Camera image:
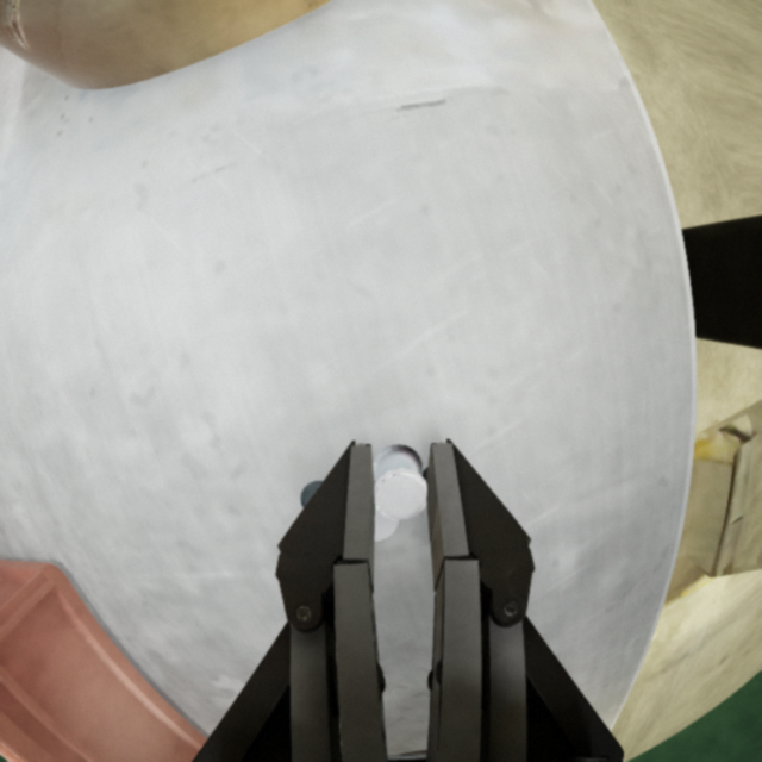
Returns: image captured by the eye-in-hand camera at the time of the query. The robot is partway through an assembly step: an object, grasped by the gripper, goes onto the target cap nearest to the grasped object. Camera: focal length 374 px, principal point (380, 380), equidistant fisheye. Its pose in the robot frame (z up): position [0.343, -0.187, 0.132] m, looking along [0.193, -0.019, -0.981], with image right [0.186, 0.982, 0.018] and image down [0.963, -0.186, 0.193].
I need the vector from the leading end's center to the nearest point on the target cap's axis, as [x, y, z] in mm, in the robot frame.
[-2.0, 0.3, 0.0]
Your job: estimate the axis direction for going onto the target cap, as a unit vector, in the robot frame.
[0.00, 0.00, -1.00]
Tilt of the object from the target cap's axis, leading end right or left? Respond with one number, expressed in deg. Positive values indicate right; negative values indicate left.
-1
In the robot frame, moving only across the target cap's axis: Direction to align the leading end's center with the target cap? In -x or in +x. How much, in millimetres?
-x, 2.0 mm
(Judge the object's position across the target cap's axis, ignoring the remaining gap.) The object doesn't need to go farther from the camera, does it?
No, it doesn't.
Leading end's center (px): (400, 493)
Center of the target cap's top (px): (397, 470)
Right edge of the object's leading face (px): (428, 489)
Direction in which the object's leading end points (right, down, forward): [-0.03, -0.19, 0.98]
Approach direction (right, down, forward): [-0.02, -0.19, 0.98]
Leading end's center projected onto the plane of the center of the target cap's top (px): (398, 475)
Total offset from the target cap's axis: 2.0 mm
